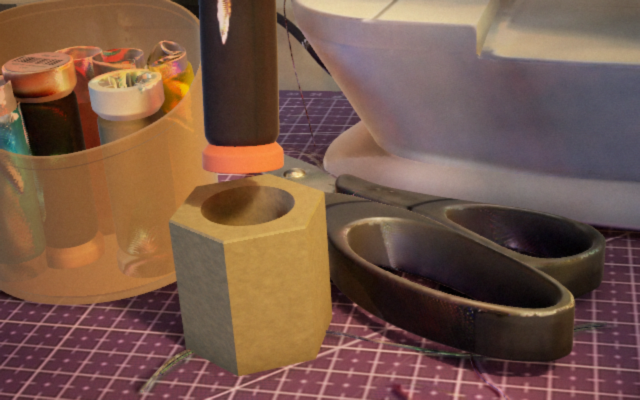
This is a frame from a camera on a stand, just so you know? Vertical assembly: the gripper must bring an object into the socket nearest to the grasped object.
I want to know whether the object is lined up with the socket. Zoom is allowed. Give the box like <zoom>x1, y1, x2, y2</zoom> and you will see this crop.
<zoom>100, 0, 420, 320</zoom>
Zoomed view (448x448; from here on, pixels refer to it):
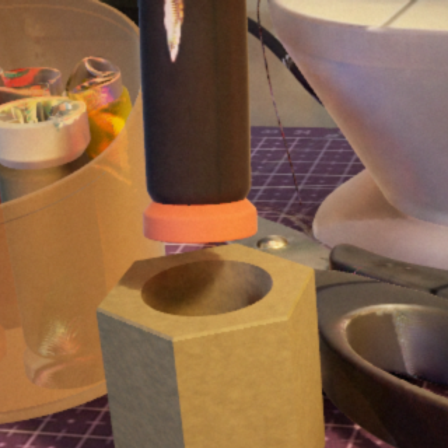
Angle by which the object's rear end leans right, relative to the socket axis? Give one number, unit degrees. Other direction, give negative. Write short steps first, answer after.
Leading end at (200, 234)
30 mm back along its center line: (194, 50)
If it were straight, that would be at (182, 57)
The difference has a component of 12.3 px right
At about 6.3 px/mm, that's 12.3 / 6.3 = 2.0 mm
Its rear end leans asin(2.0 / 30) = 4° that way, so its leading end points left
So: 4
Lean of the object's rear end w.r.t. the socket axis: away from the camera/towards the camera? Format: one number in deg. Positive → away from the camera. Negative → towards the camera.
13
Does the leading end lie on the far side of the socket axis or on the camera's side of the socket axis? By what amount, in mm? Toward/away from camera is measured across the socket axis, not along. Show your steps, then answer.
Leading end at (200, 234), socket at (206, 286)
Gap along the axis ≈ 9.5 mm
Pushed straight in, it lands at (205, 286)
Its miss has a component of 0.9 px away from the camera
Scale that way ≈ 2.48 px/mm
Offset = 0.9 / 2.48 = 0.4 mm
So: 0.4 mm to the far side
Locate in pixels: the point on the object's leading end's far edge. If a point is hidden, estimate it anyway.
(198, 225)
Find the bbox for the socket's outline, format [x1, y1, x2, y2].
[140, 259, 272, 316]
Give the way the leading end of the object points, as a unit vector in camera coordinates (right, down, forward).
[0.02, 0.98, 0.19]
